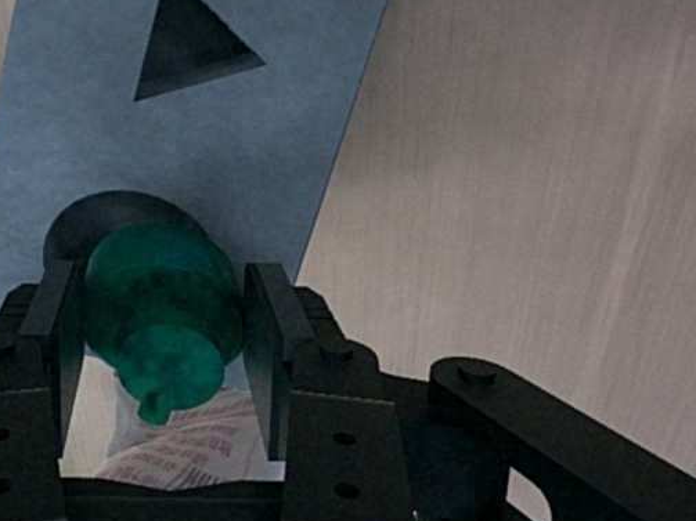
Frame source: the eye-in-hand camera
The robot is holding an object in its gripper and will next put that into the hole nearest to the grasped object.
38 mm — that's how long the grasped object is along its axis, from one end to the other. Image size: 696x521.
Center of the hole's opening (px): (131, 263)
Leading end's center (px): (163, 283)
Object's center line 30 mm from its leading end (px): (168, 351)
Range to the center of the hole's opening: 17.3 cm
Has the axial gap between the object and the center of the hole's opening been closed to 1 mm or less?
Yes
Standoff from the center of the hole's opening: 0.3 mm
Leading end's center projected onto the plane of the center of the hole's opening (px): (163, 283)
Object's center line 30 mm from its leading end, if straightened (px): (167, 349)
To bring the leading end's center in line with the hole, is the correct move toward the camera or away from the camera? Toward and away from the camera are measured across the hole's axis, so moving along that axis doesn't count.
Toward
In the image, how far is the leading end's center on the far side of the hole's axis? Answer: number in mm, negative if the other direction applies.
5.0
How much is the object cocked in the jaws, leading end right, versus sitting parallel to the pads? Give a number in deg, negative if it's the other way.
-1
